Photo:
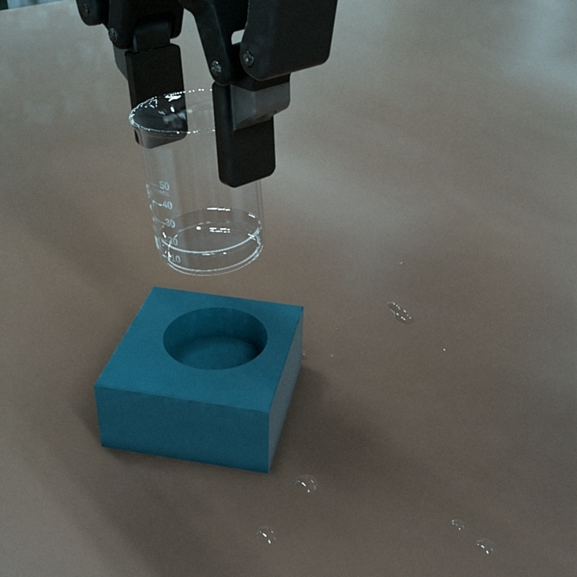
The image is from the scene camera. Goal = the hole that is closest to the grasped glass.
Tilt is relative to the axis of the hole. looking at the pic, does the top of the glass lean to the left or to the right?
left
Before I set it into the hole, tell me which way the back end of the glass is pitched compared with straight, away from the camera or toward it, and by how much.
Away from the camera by 3.5°
